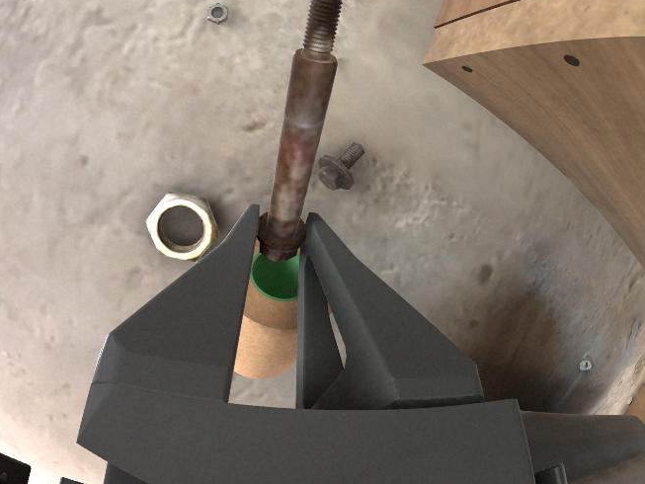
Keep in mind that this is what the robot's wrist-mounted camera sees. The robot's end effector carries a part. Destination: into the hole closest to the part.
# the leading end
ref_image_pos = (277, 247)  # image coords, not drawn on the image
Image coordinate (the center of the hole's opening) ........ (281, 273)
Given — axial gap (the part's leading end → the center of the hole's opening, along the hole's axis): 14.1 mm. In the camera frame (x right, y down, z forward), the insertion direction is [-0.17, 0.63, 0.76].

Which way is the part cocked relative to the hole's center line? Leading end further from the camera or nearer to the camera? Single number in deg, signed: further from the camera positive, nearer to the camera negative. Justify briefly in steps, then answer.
If it were straight, the part would be seen about 40° from end-on
It's seen about 39° from end-on
Its rear end leans 40 - 39 = 1° nearer to the camera, so its leading end points further from the camera
Answer: 1
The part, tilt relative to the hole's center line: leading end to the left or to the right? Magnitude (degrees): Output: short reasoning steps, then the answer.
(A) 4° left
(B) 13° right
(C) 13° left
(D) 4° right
Leading end at (277, 247)
50 mm back along its center line: (302, 124)
If it were straight, that would be at (316, 125)
The difference has a component of 12.8 px to the left
At about 3.99 px/mm, that's 12.8 / 3.99 = 3.2 mm
Its rear end leans asin(3.2 / 50) = 4° that way, so its leading end points to the right
Answer: D
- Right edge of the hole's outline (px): (309, 282)
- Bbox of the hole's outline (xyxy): [251, 249, 310, 298]
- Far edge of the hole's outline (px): (288, 251)
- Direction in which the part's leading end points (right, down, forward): [-0.10, 0.63, 0.77]
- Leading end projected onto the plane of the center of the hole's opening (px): (270, 269)
